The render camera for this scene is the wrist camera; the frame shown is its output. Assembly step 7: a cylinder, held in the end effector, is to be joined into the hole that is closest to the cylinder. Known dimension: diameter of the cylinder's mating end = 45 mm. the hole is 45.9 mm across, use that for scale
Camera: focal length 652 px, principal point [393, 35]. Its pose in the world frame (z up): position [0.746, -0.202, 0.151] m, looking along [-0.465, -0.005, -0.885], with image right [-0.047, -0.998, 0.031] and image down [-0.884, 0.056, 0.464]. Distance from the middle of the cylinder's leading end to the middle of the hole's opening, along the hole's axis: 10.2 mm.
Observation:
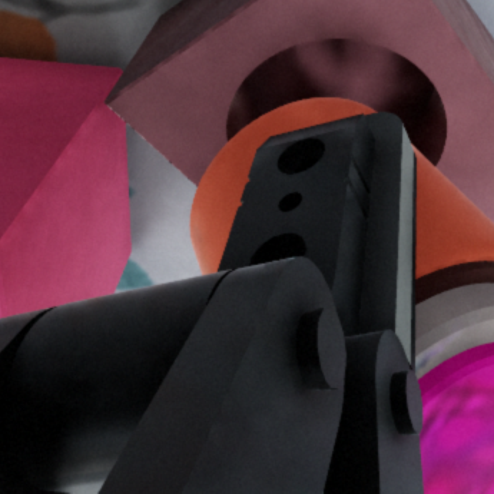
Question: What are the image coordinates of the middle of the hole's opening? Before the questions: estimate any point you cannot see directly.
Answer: [337, 134]
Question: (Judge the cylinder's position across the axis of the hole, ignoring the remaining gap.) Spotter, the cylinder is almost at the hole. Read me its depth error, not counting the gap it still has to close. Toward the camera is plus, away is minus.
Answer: -9 mm
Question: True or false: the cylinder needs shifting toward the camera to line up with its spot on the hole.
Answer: True
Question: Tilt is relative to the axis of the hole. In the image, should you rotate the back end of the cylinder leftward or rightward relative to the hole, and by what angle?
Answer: Leftward, 24°
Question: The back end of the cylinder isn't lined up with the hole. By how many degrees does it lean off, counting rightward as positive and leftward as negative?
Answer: +24°
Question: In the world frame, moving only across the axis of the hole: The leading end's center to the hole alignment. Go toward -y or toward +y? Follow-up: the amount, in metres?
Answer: -y, 0.007 m
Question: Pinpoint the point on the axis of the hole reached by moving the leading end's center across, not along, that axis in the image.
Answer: [335, 166]
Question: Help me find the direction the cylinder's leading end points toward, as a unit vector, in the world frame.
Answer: [-0.09, 0.43, -0.90]
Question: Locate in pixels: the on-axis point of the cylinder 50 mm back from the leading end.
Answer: [427, 391]
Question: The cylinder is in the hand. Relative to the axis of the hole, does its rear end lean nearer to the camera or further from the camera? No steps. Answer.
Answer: nearer
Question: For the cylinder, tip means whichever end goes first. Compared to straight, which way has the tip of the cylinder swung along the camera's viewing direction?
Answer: Away from the camera
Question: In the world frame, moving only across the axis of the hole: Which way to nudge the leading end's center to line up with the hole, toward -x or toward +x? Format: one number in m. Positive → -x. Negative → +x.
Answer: -0.007
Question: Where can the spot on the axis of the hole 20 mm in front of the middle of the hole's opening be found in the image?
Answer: [332, 201]
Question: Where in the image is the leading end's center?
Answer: [303, 197]
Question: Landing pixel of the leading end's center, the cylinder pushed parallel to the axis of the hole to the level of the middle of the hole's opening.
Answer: [307, 164]
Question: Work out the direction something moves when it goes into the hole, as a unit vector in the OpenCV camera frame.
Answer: [-0.03, -0.46, 0.89]
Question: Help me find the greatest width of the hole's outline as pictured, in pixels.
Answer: 220 px
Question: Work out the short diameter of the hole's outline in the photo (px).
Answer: 177 px
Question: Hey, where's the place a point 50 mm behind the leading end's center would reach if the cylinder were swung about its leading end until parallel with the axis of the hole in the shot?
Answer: [268, 457]
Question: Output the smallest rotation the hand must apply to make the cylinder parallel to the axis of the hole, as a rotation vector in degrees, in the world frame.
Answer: [-25, -5, 0]
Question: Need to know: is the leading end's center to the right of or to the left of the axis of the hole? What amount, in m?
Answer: left, 0.006 m
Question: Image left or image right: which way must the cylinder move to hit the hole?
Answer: Image right
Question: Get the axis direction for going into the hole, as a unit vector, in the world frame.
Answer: [0.00, 0.00, -1.00]
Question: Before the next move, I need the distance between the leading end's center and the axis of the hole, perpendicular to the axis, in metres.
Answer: 0.010 m
